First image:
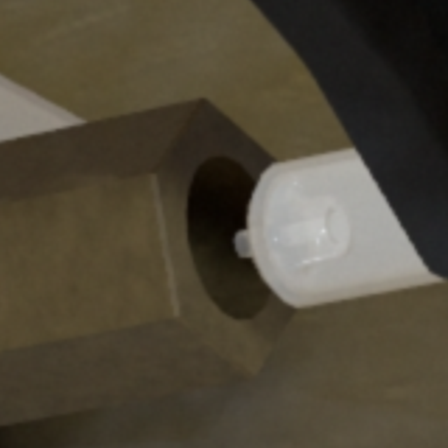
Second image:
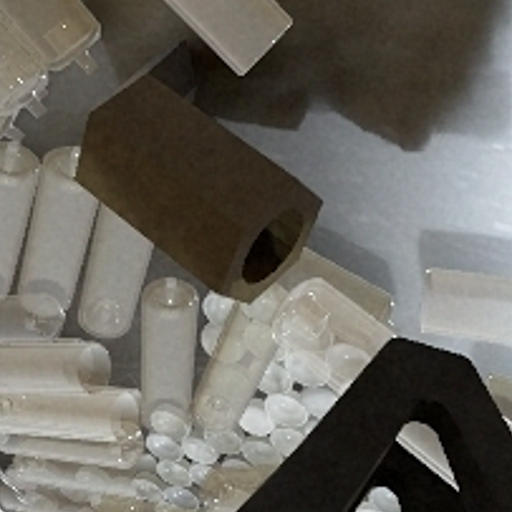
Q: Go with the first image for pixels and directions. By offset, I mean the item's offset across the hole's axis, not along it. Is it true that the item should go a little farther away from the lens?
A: Yes

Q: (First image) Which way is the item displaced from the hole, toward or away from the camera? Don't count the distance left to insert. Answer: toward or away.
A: toward

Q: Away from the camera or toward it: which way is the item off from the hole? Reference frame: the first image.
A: toward

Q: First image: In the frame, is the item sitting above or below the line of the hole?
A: Below

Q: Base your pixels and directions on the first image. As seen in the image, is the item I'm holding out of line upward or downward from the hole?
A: downward
